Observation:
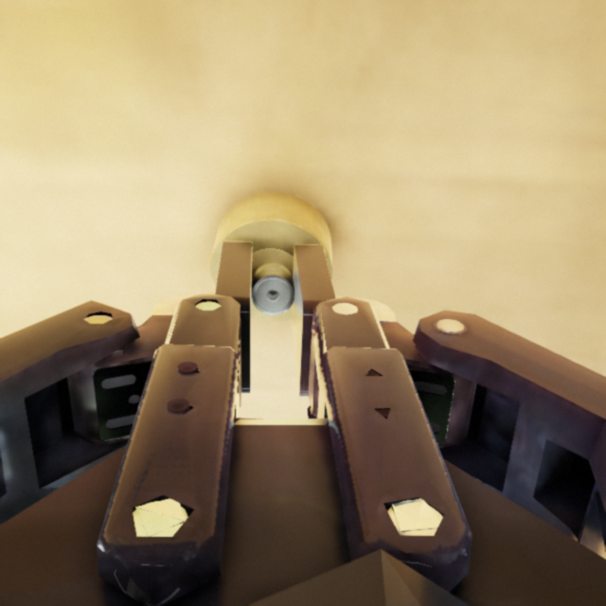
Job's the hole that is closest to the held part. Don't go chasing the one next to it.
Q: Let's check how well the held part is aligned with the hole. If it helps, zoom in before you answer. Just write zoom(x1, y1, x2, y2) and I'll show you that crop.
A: zoom(230, 210, 350, 330)
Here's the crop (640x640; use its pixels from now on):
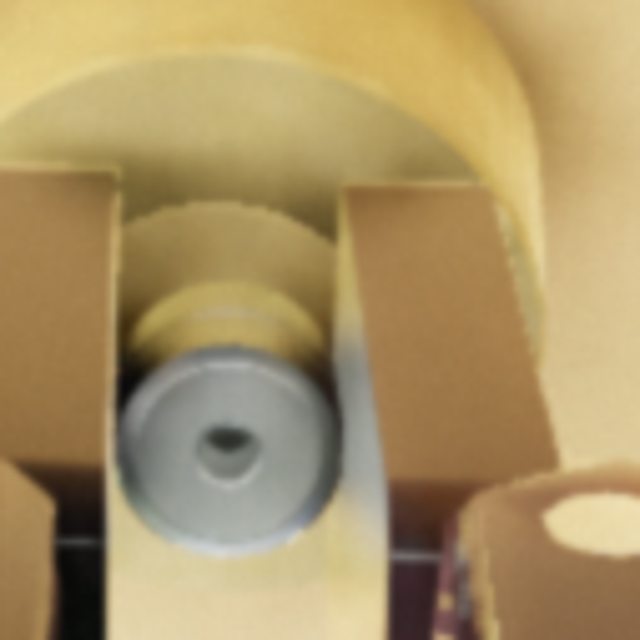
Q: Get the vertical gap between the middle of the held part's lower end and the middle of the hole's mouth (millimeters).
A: 4 mm
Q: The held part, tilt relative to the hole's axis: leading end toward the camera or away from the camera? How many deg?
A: away, 17°
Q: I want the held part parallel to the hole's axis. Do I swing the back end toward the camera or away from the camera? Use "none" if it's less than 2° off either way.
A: away
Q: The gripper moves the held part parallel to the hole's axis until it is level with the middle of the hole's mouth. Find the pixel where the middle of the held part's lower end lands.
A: [231, 338]
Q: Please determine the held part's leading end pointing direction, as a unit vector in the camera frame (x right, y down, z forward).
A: [-0.05, -0.32, 0.95]
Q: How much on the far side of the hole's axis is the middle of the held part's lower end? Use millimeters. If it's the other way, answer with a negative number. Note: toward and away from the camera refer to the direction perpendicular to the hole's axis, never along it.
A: 0
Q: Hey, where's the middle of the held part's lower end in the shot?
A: [226, 386]
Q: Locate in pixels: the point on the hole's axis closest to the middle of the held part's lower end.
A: [215, 386]
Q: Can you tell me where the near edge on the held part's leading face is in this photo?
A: [235, 278]
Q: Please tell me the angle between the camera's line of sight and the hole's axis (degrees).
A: 33°
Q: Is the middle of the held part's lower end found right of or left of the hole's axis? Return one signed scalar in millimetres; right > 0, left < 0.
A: 1
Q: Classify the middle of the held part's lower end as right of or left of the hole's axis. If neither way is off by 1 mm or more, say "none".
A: none
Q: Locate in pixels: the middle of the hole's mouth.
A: [219, 338]
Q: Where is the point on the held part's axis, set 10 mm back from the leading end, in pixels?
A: [228, 450]
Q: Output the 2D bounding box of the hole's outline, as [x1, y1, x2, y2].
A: [62, 202, 378, 467]
